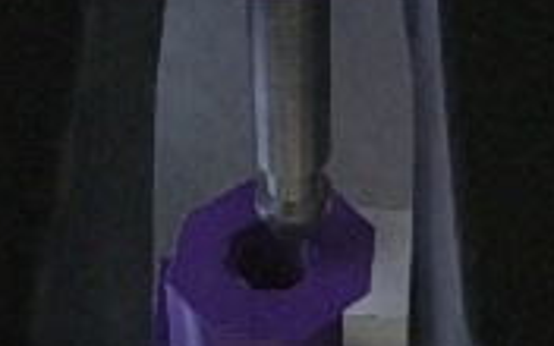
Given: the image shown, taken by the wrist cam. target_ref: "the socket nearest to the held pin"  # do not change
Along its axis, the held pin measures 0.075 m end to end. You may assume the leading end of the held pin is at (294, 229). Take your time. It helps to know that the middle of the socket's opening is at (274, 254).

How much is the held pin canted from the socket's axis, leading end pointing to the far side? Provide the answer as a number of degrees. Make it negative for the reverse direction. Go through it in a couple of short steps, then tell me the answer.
If it were straight, the held pin would be seen about 44° from end-on
It's seen about 42° from end-on
Its back end leans 44 - 42 = 2° to the near side, so its leading end points to the far side
Answer: 2
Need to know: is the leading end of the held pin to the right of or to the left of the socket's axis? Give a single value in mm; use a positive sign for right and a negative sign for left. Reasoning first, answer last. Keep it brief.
Leading end at (294, 229), socket at (274, 254)
Gap along the axis ≈ 3.5 mm
Pushed straight in, it lands at (295, 252)
Its miss has a component of 20.2 px right
Scale that way ≈ 9.25 px/mm
Offset = 20.2 / 9.25 = 2.2 mm
Answer: 2.2
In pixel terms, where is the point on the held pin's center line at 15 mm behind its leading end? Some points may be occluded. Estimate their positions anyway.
(291, 127)
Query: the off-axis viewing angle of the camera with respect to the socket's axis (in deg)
43
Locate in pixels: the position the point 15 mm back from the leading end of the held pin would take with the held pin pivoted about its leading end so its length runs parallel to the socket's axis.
(292, 123)
